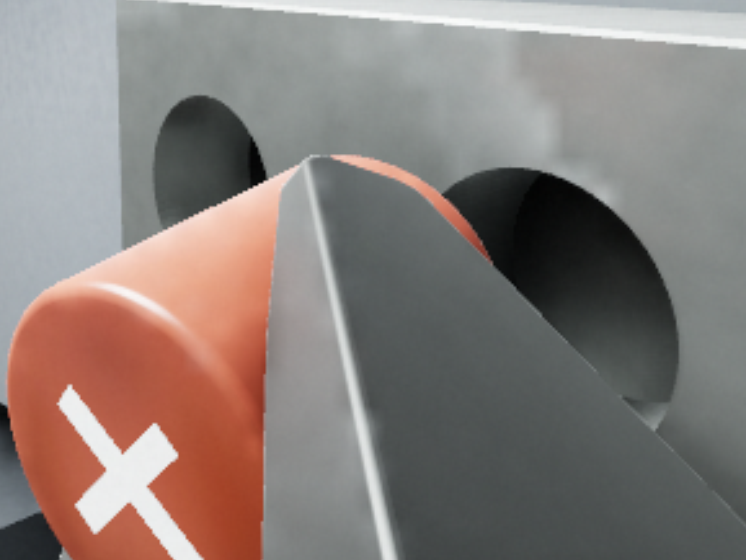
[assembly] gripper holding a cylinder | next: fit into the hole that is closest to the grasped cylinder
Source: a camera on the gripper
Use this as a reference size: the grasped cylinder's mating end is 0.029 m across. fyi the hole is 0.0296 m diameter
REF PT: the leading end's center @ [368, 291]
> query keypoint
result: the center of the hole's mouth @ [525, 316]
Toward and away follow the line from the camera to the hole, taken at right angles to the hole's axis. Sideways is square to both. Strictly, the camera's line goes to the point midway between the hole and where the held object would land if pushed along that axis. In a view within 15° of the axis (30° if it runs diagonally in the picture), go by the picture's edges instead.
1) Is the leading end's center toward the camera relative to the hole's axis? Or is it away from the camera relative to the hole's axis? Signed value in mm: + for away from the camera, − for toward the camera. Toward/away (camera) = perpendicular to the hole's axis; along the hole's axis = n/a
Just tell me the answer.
7
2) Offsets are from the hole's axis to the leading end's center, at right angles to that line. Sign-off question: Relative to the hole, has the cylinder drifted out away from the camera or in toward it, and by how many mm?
Out away from the camera, 7 mm
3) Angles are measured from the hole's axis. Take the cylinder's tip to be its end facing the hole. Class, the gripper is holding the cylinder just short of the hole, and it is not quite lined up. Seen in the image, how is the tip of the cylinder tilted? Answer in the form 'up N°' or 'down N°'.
up 11°
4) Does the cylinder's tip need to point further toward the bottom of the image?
Yes
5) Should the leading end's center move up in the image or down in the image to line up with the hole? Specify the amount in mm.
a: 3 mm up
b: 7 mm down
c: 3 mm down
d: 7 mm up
b
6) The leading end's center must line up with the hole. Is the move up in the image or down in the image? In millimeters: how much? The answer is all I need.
down, 7 mm
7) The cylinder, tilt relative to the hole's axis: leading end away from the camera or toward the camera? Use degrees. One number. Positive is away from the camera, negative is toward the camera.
9
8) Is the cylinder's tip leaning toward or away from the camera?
It's leaning away from the camera.
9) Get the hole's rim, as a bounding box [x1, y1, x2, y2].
[409, 167, 679, 467]
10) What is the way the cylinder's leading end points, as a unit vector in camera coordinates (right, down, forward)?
[0.61, -0.24, 0.76]
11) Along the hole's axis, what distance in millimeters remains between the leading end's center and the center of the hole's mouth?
11 mm
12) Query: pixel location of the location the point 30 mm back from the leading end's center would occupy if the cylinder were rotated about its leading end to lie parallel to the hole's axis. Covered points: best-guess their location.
[92, 384]
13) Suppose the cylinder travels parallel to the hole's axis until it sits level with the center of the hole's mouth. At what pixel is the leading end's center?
[442, 266]
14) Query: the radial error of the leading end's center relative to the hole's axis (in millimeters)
11 mm
